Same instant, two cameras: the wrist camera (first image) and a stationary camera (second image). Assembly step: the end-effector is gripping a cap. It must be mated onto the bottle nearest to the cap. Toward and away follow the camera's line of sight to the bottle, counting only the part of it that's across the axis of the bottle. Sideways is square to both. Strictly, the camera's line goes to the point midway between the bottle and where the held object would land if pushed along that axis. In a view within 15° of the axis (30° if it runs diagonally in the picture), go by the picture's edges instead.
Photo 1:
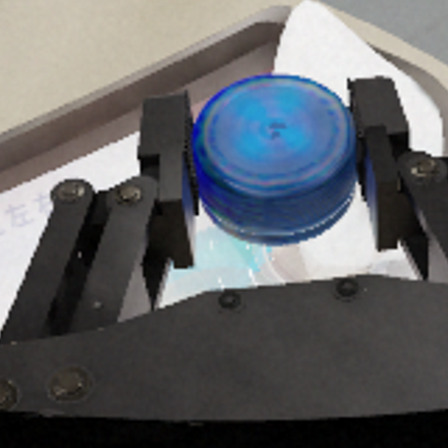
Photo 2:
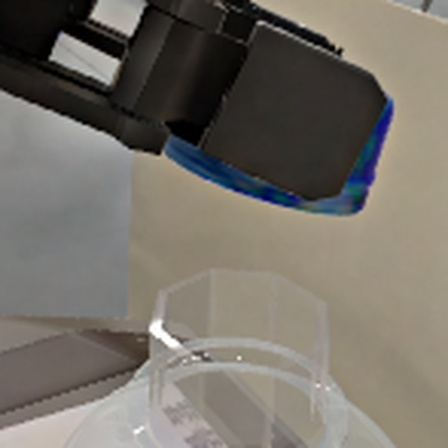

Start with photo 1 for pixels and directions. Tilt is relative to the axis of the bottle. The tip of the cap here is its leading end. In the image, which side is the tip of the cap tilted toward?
Right

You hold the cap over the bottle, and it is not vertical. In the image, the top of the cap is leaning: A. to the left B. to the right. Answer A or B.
A

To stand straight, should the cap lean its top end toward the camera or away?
toward

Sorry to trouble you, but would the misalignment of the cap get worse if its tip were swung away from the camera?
No
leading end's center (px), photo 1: [277, 182]
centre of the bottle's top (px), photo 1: [341, 217]
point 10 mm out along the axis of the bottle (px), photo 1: [354, 201]
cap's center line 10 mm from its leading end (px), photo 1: [274, 152]
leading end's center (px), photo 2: [260, 176]
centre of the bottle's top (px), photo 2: [240, 316]
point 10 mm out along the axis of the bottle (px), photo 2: [243, 255]
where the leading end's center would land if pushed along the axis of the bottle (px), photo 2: [256, 255]
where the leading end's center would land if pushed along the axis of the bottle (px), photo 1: [263, 206]
